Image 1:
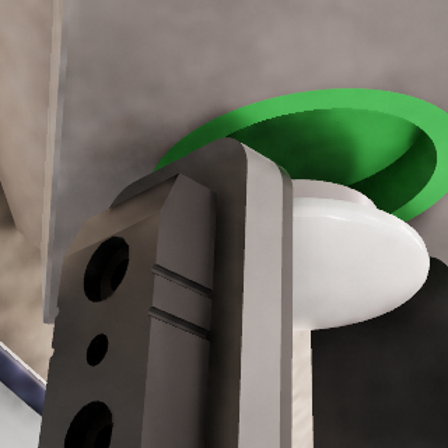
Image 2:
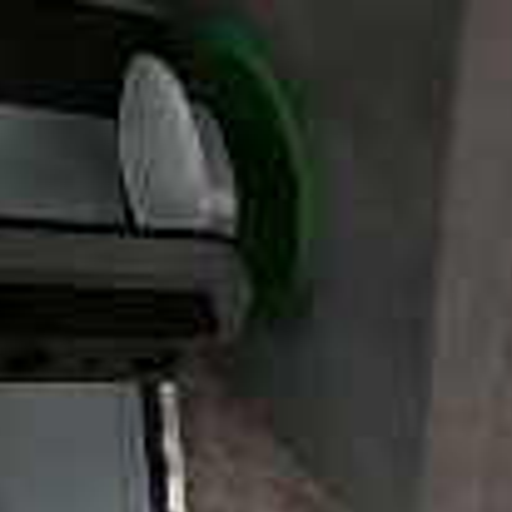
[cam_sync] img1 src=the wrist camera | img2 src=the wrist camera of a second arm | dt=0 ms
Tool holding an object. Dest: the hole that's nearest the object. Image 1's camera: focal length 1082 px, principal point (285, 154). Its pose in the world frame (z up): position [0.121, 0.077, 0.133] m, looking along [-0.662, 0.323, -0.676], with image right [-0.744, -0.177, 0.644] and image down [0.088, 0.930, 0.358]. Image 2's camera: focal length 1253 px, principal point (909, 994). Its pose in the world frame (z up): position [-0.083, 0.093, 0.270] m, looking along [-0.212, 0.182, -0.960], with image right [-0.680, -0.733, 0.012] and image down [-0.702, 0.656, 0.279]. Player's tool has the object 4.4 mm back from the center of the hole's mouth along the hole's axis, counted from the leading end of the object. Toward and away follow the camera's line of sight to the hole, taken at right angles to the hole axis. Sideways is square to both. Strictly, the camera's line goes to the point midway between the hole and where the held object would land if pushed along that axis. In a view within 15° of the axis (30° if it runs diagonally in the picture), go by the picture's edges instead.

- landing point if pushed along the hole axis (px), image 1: (292, 190)
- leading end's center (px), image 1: (297, 222)
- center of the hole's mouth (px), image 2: (245, 175)
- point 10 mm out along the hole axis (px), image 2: (178, 171)

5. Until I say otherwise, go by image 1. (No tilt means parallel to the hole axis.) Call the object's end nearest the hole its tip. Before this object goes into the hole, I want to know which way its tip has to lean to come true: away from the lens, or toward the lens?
Toward the lens

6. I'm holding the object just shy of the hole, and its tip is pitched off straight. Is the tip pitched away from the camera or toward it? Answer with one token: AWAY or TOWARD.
AWAY
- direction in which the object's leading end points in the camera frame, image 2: [0.72, -0.28, 0.63]

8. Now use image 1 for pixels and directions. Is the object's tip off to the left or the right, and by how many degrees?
The right, 7.4°

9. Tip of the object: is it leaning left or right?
Right.

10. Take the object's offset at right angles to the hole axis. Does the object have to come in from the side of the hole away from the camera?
Yes

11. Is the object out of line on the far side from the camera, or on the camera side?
On the far side from the camera, 1.3 mm.
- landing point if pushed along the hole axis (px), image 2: (239, 183)
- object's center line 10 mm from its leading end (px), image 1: (299, 300)
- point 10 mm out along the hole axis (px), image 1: (322, 257)
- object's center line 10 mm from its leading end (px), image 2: (137, 173)
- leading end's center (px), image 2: (210, 181)
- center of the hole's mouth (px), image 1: (309, 181)
